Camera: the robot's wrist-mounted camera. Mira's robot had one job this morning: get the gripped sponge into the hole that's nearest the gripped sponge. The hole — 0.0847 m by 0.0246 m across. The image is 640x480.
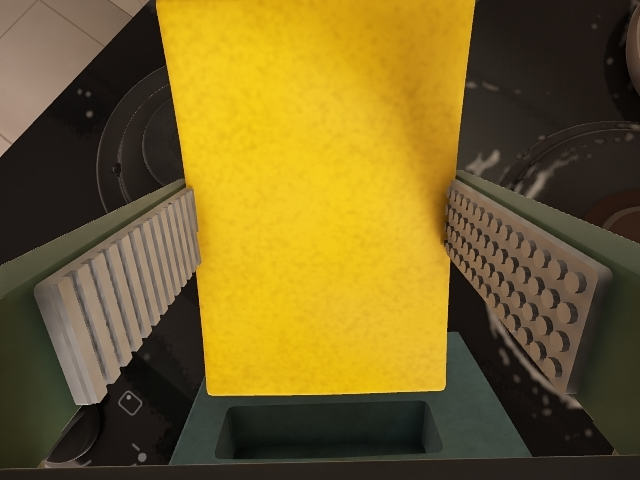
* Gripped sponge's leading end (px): [325, 377]
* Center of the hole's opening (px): [327, 428]
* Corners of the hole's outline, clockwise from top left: [227, 406], [426, 400], [446, 454], [211, 461]
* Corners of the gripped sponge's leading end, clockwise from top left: [222, 363], [429, 359], [447, 394], [205, 399]
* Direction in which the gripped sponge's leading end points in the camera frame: [0.03, 0.97, 0.26]
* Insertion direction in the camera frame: [0.04, 0.93, 0.38]
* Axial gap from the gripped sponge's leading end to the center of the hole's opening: 27.4 mm
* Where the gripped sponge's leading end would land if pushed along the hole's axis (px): [327, 432]
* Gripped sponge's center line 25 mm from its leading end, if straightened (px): [323, 319]
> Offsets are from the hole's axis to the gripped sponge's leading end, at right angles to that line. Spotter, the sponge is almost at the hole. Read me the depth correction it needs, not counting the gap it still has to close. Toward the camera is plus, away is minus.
-2.0 mm
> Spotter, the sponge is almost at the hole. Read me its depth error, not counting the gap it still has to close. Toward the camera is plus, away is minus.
+2.0 mm
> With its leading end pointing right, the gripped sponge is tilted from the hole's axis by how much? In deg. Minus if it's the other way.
-1
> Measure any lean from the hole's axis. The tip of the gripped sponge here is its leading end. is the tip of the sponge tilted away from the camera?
no
